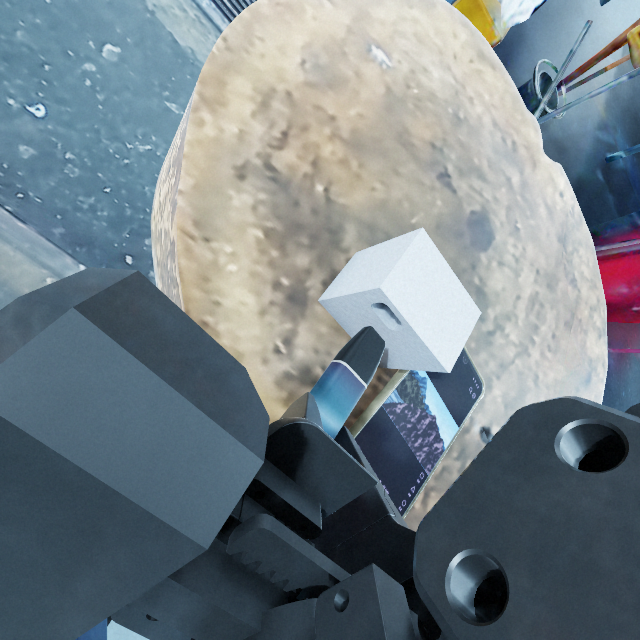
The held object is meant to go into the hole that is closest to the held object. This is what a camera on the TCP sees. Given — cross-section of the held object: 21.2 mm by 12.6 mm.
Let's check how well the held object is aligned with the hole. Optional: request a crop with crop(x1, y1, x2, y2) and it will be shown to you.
crop(280, 290, 450, 460)
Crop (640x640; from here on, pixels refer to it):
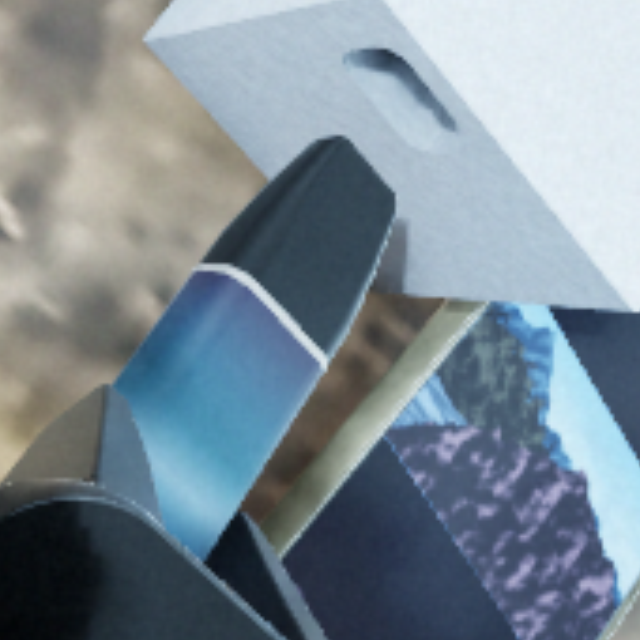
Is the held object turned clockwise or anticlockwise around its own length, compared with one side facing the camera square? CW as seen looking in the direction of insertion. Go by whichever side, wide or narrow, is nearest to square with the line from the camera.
clockwise
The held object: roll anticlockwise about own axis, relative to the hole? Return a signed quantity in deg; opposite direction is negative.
1
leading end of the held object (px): (361, 167)
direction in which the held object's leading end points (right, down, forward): [0.56, -0.71, 0.42]
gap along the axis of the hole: 14.2 mm
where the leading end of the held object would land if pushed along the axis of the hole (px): (410, 95)
